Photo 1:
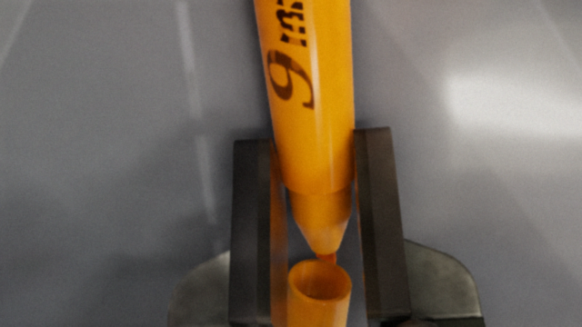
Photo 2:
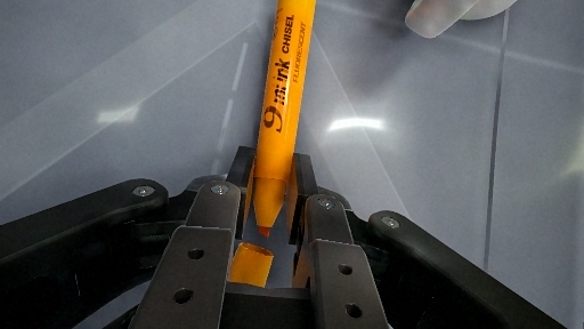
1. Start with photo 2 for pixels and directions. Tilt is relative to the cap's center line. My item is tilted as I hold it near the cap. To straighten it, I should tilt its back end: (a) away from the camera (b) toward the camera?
a
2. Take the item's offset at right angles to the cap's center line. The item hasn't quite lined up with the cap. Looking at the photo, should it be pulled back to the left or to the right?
It should be pulled back to the left.
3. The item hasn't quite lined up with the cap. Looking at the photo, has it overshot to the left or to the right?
It has overshot to the right.
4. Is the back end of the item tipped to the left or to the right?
left
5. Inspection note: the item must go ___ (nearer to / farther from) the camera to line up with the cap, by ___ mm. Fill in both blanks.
Nearer to, 0.8 mm
